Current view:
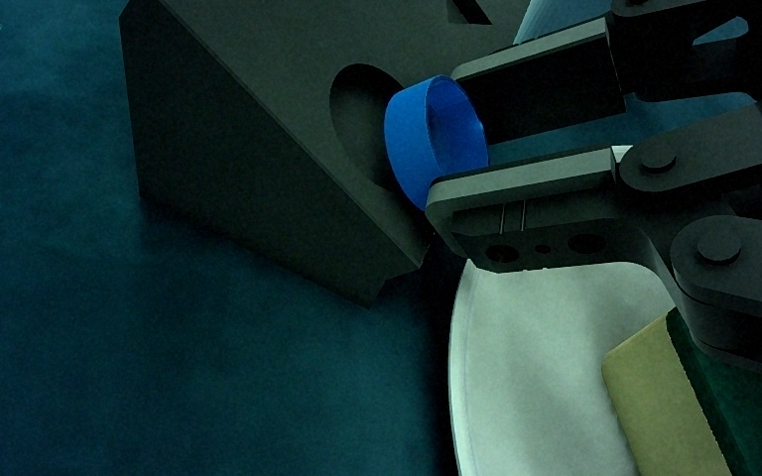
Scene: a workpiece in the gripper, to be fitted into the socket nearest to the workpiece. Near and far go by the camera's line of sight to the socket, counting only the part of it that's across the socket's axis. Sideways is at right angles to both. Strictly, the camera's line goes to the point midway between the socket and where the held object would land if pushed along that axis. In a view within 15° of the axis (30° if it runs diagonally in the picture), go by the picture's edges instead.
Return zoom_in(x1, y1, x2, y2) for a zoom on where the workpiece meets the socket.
zoom_in(200, 0, 530, 330)
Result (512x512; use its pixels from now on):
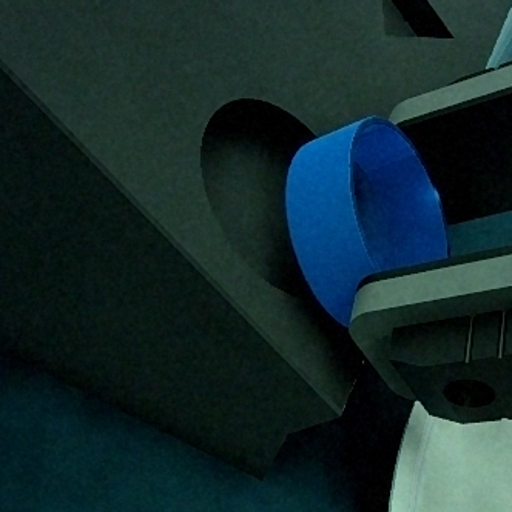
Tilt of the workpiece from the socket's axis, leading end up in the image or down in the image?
Up
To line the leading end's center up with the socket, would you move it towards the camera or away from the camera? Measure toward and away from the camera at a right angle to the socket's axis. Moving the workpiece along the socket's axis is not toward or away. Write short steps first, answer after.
Leading end at (343, 236), socket at (286, 197)
Gap along the axis ≈ 3.7 mm
Pushed straight in, it lands at (325, 246)
Its miss has a component of 11.0 px away from the camera
Scale that way ≈ 3.93 px/mm
Offset = 11.0 / 3.93 = 2.8 mm
Answer: Towards
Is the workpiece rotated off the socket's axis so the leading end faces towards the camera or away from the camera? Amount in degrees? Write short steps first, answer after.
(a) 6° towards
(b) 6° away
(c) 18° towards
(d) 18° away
Leading end at (343, 236)
10 mm back along its center line: (400, 217)
If it were straight, that would be at (393, 210)
The difference has a component of 3.9 px away from the camera
At about 3.68 px/mm, that's 3.9 / 3.68 = 1.1 mm
Its rear end leans asin(1.1 / 10) = 6° that way, so its leading end points towards the camera
Answer: a
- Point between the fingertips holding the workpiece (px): (434, 242)
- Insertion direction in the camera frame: [-0.68, 0.28, 0.68]
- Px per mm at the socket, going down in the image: 6.6
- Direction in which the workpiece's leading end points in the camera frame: [-0.80, 0.19, 0.57]
